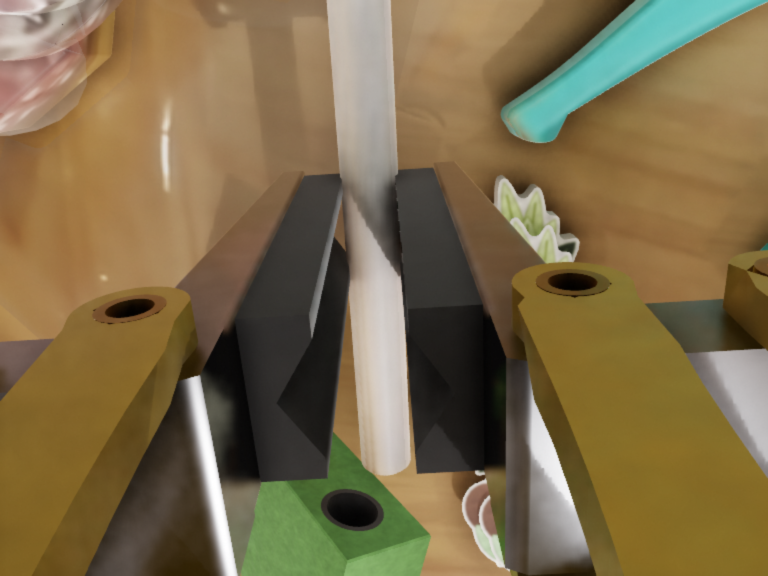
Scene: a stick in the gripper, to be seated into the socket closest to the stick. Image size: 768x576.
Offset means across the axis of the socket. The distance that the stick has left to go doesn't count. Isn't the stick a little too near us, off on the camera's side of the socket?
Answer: No

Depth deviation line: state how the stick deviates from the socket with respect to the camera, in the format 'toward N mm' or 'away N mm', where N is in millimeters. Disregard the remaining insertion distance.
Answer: away 3.8 mm

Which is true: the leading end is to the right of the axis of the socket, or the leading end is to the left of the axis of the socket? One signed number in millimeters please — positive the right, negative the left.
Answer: 4.9

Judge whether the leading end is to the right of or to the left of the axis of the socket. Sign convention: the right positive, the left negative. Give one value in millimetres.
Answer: 4.9

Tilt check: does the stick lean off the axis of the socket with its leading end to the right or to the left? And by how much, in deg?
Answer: right, 14 degrees

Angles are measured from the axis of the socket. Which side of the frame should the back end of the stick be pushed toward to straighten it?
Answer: Right

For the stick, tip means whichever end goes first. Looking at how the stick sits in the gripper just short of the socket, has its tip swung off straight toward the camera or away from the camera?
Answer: Its tip has swung 5° away from the camera.

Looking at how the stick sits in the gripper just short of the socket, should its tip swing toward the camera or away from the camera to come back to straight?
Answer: Its tip should swing 5° toward the camera.
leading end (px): [386, 462]
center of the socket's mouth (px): [352, 509]
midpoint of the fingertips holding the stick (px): [372, 224]
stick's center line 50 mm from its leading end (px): [373, 250]
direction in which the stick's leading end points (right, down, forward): [0.05, 0.93, 0.36]
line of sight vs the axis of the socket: 53 degrees
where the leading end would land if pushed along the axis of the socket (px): [375, 504]
